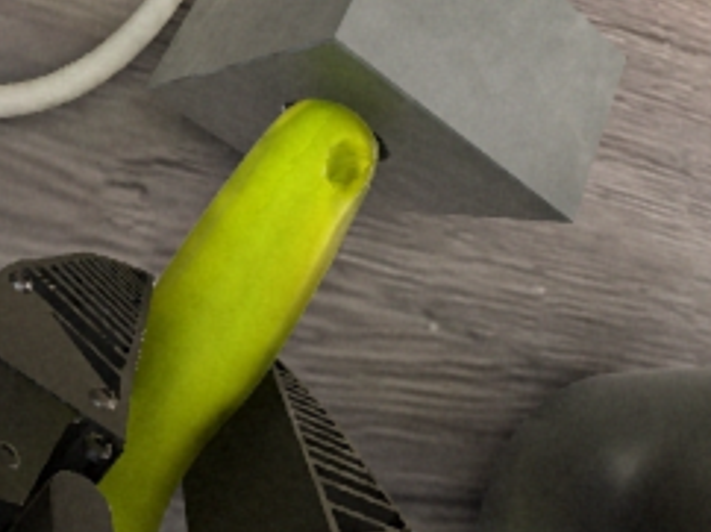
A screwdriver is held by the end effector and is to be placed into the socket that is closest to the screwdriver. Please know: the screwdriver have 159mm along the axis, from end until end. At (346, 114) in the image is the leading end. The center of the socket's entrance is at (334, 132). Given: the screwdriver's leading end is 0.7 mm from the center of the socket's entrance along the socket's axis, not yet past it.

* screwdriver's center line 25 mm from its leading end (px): (281, 216)
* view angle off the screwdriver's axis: 72 degrees
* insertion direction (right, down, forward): [0.42, -0.83, 0.35]
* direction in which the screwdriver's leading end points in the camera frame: [0.54, -0.79, 0.31]
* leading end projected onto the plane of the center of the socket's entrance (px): (347, 111)
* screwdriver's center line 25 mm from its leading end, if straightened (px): (295, 223)

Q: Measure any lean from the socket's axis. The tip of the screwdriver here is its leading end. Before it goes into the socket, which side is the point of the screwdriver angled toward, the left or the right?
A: It's angled toward the right.

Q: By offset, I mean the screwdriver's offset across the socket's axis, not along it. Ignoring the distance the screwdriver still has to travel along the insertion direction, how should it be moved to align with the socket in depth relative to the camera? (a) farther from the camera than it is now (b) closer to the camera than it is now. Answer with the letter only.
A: a

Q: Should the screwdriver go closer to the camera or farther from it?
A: Farther

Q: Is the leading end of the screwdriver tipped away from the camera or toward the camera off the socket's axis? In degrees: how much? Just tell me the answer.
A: 2 degrees toward
